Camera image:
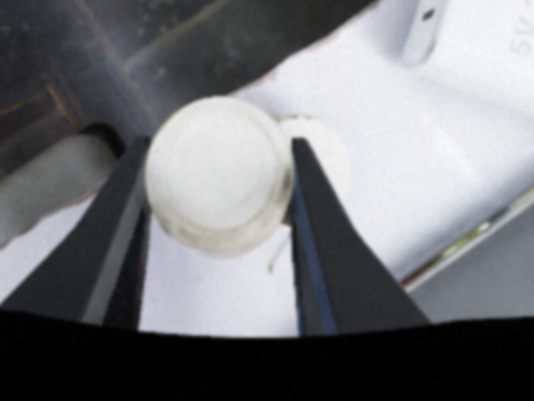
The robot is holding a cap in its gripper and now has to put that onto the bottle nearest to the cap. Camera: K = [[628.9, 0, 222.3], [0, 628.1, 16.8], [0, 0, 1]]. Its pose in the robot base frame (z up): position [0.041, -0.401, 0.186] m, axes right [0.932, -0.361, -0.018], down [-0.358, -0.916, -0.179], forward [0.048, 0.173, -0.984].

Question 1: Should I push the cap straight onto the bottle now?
Not yet. Tilt the cap's rear end 15 degrees down in the image, pivoting on its leading end. Shift the cap 18.2 mm right and 2.1 mm up in the image. Then push it straight on.
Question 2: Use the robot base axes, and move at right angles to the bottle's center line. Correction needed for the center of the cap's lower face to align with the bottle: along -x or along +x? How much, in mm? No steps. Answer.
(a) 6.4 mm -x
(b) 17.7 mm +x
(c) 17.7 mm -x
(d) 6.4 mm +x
b
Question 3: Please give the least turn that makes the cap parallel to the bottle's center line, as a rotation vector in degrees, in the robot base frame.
[15, -5, 0]
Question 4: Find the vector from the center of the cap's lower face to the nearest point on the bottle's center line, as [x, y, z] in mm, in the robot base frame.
[17.7, -4.6, 0.0]
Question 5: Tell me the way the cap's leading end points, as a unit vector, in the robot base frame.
[-0.08, -0.25, -0.96]
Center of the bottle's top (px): (299, 171)
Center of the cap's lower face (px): (220, 182)
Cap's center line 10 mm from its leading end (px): (219, 173)
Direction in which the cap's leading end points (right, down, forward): [0.03, 0.43, 0.90]
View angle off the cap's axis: 11 degrees
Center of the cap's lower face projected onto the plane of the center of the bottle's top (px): (221, 181)
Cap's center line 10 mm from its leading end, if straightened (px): (219, 186)
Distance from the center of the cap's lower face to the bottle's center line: 18.3 mm
